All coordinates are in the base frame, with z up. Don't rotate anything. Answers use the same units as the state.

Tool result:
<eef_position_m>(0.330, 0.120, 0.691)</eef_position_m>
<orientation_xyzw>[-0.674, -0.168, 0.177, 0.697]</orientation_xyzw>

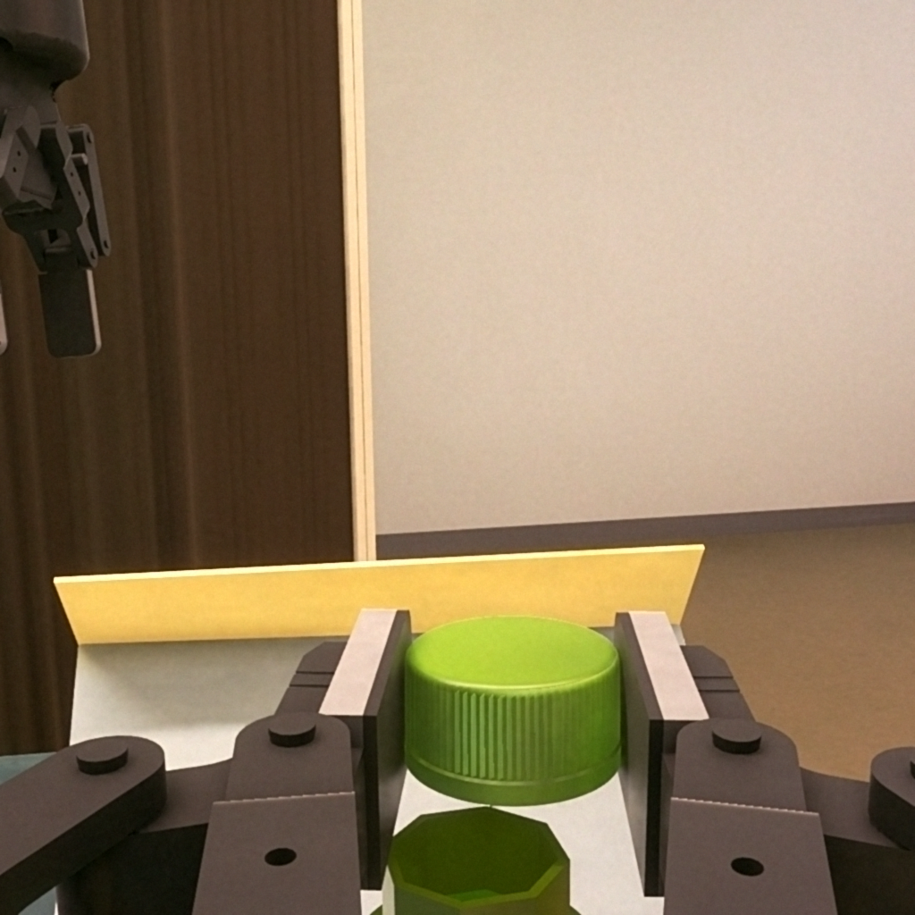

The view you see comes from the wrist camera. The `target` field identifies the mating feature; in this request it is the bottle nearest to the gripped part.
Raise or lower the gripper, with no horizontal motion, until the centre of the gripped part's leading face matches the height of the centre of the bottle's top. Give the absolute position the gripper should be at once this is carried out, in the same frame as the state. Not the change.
(0.330, 0.120, 0.683)
